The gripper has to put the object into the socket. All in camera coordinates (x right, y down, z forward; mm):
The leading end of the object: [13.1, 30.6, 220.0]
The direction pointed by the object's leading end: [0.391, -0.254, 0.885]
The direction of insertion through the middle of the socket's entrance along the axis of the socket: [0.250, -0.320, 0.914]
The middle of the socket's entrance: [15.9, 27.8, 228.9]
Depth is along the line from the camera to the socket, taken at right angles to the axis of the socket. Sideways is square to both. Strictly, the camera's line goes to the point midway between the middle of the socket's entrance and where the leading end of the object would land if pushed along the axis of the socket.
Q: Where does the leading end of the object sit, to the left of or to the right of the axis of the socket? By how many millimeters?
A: 0.5 mm left
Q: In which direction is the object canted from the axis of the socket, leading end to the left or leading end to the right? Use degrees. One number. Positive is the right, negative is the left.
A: 9
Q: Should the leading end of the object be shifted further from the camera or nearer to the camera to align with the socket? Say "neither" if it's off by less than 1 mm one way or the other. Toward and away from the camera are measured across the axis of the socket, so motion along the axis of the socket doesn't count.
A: neither
